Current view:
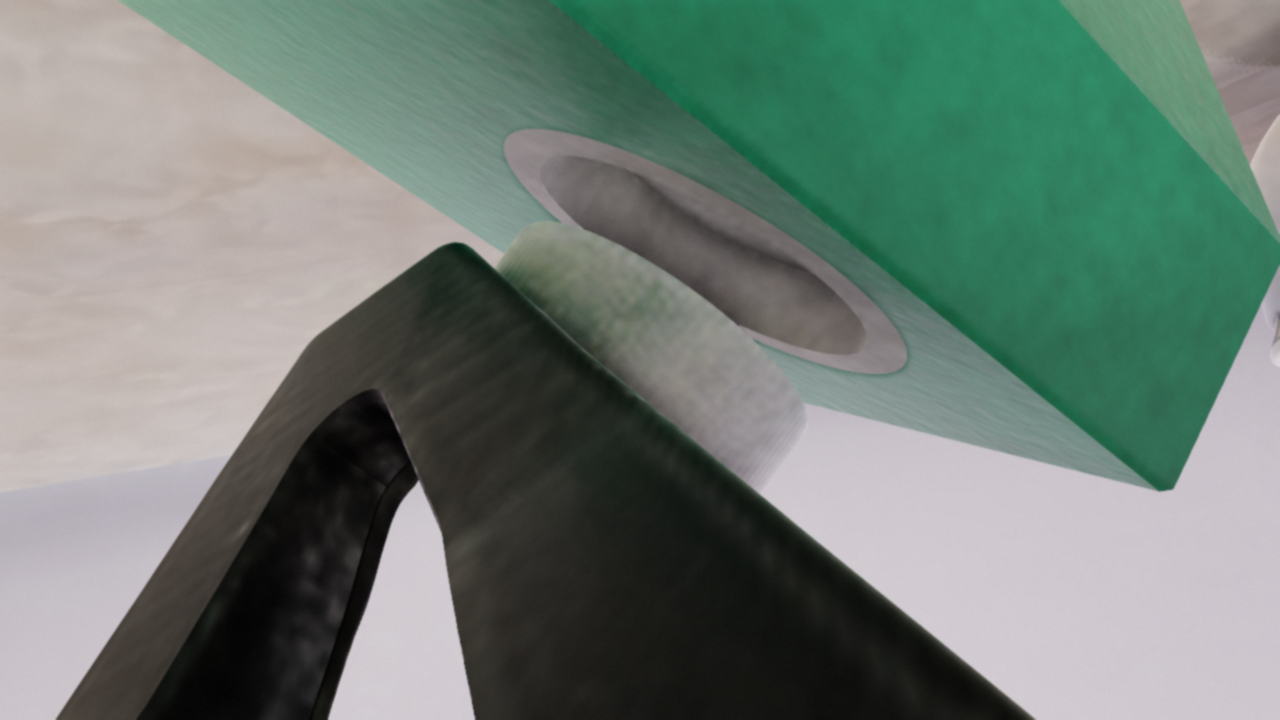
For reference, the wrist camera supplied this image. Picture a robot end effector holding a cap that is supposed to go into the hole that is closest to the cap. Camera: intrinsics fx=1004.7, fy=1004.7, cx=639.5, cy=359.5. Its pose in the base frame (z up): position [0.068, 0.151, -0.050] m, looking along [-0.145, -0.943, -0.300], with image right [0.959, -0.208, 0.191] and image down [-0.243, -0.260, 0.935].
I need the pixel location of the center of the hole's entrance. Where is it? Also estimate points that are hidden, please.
(699, 262)

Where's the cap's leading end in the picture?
(661, 333)

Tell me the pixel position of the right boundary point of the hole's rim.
(859, 352)

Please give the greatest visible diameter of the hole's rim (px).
372

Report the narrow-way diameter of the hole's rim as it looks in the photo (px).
92

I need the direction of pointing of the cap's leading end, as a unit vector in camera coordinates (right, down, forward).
[0.57, -0.79, 0.23]

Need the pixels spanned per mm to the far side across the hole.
3.1

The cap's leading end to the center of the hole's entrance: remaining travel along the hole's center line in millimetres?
6.4 mm

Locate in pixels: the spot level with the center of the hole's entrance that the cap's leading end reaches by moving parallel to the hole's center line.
(702, 261)

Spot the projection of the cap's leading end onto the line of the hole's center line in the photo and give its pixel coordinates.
(659, 333)

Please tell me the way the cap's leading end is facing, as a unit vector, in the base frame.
[0.70, -0.13, -0.70]

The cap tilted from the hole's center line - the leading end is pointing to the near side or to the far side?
far side

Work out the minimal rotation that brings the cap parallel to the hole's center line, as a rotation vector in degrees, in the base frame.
[6, 4, 5]

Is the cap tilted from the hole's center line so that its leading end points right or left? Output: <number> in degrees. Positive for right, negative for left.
6
